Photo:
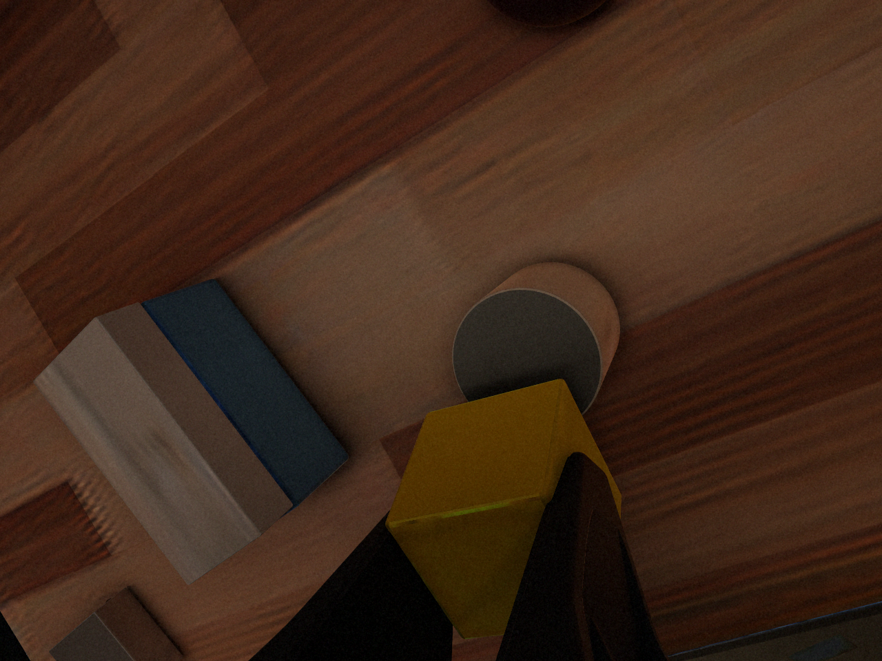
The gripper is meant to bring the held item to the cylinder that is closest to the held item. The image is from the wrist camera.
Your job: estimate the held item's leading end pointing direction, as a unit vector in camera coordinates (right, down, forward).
[0.22, -0.54, 0.81]

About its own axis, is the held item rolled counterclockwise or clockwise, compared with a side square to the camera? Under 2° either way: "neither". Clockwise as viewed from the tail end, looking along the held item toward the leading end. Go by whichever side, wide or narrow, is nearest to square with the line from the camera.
Counterclockwise

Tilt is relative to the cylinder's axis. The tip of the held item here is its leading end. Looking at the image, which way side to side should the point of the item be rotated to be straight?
Right

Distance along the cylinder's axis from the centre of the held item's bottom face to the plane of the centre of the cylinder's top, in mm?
7.9 mm

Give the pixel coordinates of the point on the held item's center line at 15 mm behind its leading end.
(512, 510)

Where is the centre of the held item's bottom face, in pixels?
(524, 452)

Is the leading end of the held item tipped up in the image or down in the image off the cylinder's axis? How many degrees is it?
18° up

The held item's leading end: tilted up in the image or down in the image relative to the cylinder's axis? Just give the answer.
Up

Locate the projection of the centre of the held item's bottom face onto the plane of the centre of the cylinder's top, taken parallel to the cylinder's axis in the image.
(533, 437)

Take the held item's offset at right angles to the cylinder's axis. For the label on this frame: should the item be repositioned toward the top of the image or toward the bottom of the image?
Top

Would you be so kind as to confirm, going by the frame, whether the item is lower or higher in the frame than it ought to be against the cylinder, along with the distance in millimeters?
Lower, 15.3 mm

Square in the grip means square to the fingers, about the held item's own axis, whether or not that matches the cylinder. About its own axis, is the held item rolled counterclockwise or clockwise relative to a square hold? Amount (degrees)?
0°
